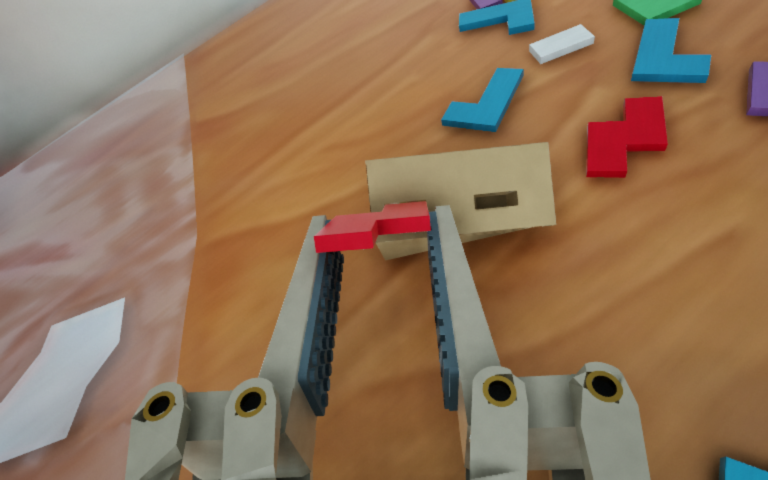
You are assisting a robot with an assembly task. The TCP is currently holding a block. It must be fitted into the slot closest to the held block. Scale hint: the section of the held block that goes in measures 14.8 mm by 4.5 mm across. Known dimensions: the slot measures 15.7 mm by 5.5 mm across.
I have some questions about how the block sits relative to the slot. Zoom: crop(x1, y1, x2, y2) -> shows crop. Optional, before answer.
crop(370, 150, 480, 260)
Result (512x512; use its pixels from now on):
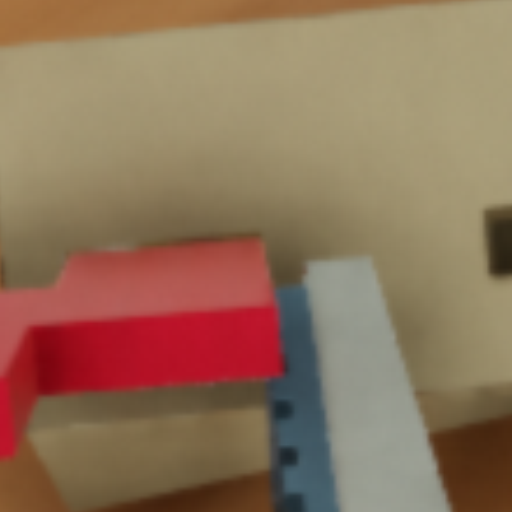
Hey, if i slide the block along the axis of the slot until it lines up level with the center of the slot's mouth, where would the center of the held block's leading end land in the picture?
[165, 277]
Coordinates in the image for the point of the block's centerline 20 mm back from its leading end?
[161, 322]
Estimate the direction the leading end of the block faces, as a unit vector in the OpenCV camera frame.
[0.07, -0.23, 0.97]
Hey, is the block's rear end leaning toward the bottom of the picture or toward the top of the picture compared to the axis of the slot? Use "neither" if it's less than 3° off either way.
down
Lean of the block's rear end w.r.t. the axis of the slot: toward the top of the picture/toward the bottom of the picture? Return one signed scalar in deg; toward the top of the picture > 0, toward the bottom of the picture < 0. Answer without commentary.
-13
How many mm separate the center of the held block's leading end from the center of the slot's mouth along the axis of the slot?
Hard to tell from nearly end-on: about 0 to 7 mm. A side view would help.
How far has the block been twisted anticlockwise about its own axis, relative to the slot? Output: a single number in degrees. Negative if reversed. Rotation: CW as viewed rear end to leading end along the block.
-1
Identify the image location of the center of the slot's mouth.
[164, 275]
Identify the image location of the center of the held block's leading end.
[166, 275]
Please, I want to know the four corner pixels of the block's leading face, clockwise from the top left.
[68, 254], [261, 237], [265, 295], [74, 312]
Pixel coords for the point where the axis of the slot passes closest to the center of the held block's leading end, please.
[165, 273]
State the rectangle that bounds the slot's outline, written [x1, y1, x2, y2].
[60, 230, 268, 320]
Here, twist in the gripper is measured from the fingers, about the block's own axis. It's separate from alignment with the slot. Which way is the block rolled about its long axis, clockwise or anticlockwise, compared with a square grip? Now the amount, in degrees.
0°
